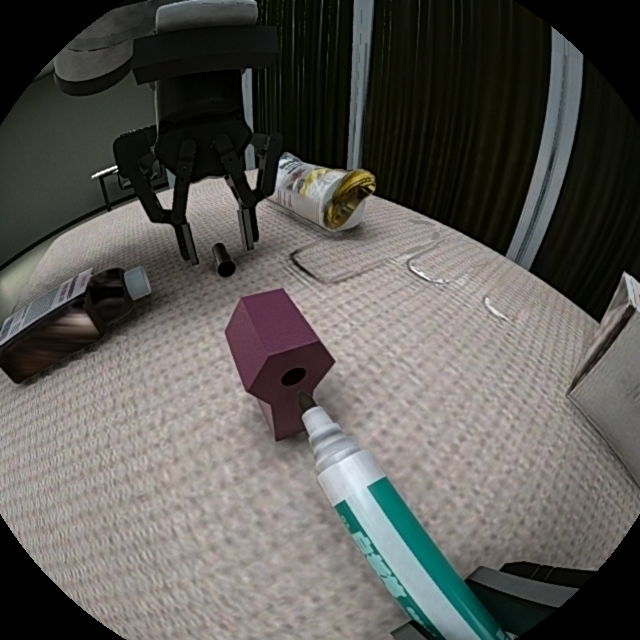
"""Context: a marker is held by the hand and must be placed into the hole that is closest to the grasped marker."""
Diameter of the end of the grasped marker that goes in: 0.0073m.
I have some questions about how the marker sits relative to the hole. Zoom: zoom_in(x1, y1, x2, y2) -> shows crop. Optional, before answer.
zoom_in(220, 330, 360, 470)
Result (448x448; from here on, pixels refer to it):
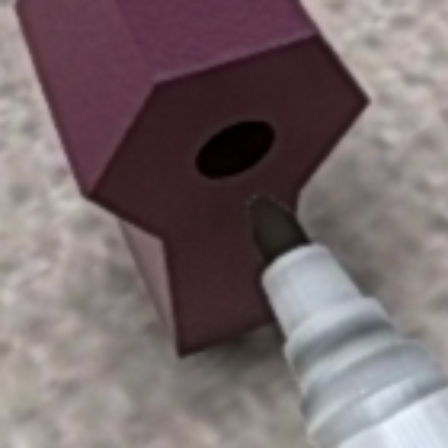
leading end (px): (257, 199)
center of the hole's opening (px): (235, 150)
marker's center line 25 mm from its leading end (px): (384, 416)
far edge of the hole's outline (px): (246, 169)
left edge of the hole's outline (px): (197, 171)
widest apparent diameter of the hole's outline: 86 px
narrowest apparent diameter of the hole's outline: 46 px
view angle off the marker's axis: 60.5 degrees
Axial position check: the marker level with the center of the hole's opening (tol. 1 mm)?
no
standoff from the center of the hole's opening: 4.8 mm
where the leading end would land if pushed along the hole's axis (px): (237, 163)
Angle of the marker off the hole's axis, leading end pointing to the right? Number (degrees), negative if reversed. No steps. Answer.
0.4
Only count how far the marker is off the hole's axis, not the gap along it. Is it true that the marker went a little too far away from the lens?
Yes
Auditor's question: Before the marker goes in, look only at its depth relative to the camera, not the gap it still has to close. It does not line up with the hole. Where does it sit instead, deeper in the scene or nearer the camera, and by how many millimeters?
Deeper in the scene, 2.4 mm
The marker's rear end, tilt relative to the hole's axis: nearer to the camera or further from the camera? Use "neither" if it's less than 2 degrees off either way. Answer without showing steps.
neither
